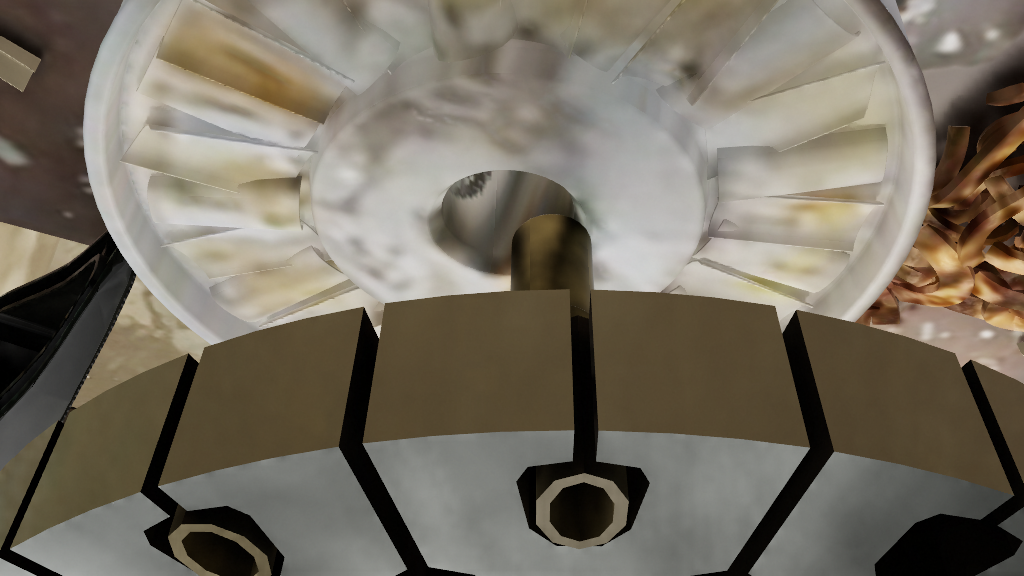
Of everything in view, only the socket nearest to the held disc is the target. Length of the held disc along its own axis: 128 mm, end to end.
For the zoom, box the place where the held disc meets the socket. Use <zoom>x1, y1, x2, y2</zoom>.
<zoom>290, 60, 750, 520</zoom>
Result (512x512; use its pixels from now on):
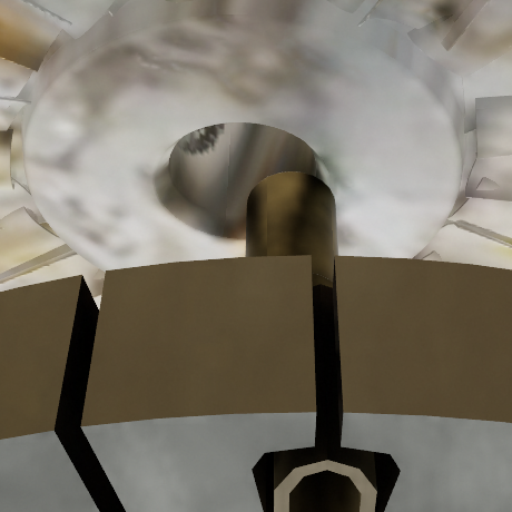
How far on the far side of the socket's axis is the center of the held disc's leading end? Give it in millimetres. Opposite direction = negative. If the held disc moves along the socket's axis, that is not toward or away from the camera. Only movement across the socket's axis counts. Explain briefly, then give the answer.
Leading end at (291, 204), socket at (241, 185)
Gap along the axis ≈ 1.4 mm
Pushed straight in, it lands at (291, 197)
Its miss has a component of 11.4 px to the far side
Scale that way ≈ 4.43 px/mm
Offset = 11.4 / 4.43 = 2.6 mm
Answer: +2.6
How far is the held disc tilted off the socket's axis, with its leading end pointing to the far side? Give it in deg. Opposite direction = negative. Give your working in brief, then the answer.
If it were straight, the held disc would be seen about 50° from end-on
It's seen about 40° from end-on
Its back end leans 50 - 40 = 10° to the near side, so its leading end points to the far side
Answer: +10
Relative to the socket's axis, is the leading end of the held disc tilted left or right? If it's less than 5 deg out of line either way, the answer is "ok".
ok
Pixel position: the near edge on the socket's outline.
(241, 124)
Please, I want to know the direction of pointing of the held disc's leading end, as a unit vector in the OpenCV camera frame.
[0.02, -0.68, 0.73]
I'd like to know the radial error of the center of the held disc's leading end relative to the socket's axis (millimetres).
7.8 mm
